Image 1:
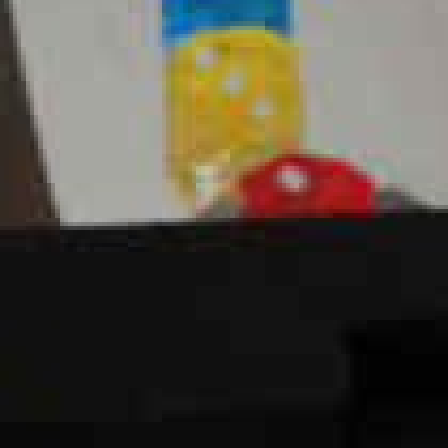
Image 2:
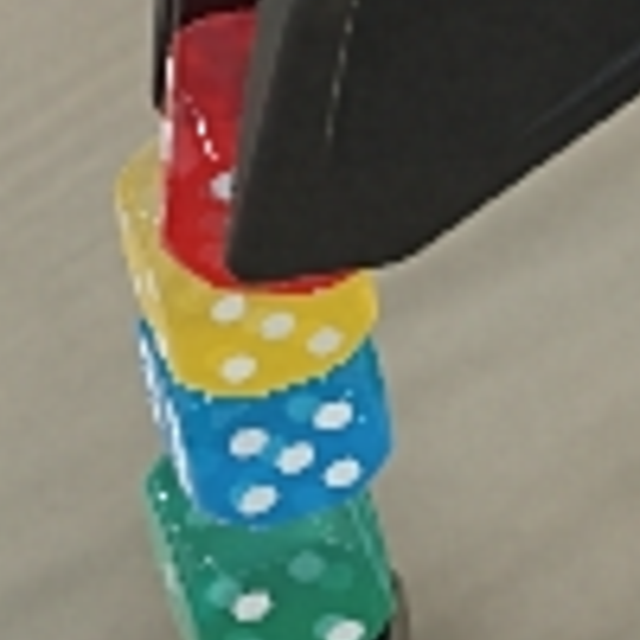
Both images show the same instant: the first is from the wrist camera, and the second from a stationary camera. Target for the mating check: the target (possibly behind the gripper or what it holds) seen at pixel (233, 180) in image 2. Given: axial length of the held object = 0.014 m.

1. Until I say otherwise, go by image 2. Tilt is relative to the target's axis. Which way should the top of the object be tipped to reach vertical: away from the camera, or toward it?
toward

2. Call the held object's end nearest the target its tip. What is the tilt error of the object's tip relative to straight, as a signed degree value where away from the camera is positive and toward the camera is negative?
-3°

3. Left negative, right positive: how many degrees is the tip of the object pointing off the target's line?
-12°

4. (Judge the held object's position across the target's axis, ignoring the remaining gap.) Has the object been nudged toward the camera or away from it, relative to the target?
Toward it

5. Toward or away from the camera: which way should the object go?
Away from the camera

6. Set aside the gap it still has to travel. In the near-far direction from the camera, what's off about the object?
It's too near the camera.

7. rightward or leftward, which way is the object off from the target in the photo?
rightward

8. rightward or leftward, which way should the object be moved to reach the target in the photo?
leftward
